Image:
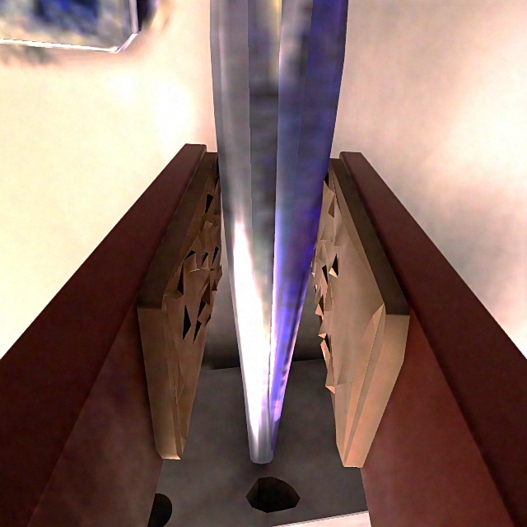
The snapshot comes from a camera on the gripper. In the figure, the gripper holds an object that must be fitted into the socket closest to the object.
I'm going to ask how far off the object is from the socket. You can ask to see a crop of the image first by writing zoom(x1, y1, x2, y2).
zoom(160, 327, 360, 527)
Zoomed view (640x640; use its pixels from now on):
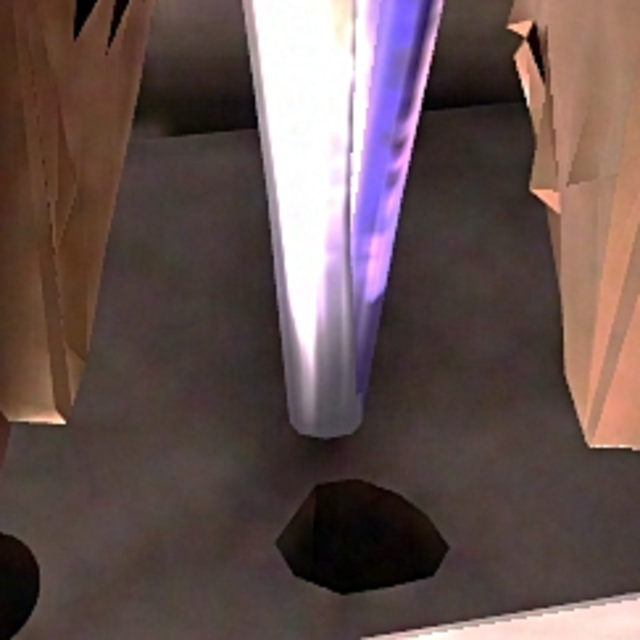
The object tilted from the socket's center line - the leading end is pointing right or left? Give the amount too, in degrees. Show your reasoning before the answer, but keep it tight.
Leading end at [325, 421]
30 mm back along its center line: [333, 175]
If it were straight, that would be at [338, 169]
The difference has a component of 4.0 px left
At about 14.22 px/mm, that's 4.0 / 14.22 = 0.3 mm
Its tail end leans asin(0.3 / 30) = 1° that way, so its leading end points right
Answer: Right, 1 deg
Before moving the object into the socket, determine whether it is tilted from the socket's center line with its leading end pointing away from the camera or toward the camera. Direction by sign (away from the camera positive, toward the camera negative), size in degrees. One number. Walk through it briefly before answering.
If it were straight, the object would be seen about 32° from end-on
It's seen about 31° from end-on
Its tail end leans 32 - 31 = 1° toward the camera, so its leading end points away from the camera
Answer: 1
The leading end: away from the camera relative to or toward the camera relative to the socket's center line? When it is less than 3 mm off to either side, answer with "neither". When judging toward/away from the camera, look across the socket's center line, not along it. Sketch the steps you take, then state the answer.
Leading end at [325, 421], socket at [360, 532]
Gap along the axis ≈ 1.8 mm
Pushed straight in, it lands at [325, 433]
Its miss has a component of 95.8 px away from the camera
Scale that way ≈ 12.13 px/mm
Offset = 95.8 / 12.13 = 7.9 mm
Answer: Away
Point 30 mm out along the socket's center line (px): [380, 284]
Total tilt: 1 deg
